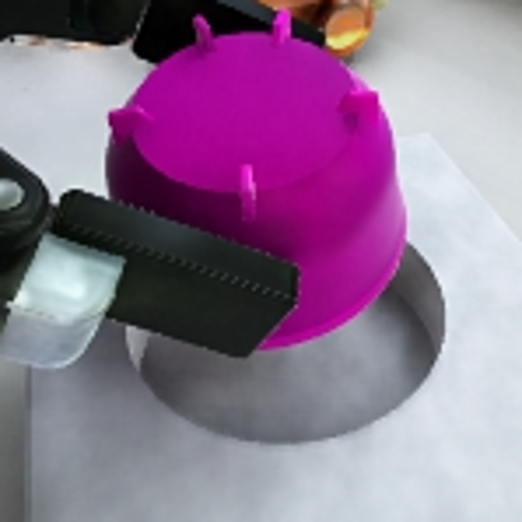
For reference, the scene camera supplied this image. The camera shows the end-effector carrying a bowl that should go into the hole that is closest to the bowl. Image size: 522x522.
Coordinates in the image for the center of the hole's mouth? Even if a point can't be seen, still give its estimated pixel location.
(286, 300)

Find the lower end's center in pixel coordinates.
(258, 216)

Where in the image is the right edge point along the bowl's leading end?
(404, 206)

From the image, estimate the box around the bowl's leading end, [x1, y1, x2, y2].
[111, 114, 405, 352]

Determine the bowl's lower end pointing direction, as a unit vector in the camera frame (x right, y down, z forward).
[0.03, 0.69, 0.72]

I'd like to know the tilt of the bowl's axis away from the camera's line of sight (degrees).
37.9 degrees

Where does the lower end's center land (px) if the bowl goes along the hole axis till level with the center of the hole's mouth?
(261, 265)

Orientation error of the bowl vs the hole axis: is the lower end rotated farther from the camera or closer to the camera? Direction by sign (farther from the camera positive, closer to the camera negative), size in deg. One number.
+12.3

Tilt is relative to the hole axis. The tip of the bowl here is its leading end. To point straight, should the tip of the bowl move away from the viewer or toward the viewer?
toward

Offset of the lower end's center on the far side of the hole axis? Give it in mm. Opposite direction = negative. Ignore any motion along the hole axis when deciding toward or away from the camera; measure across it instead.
+11

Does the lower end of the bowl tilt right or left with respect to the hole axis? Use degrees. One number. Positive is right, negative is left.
+1.8
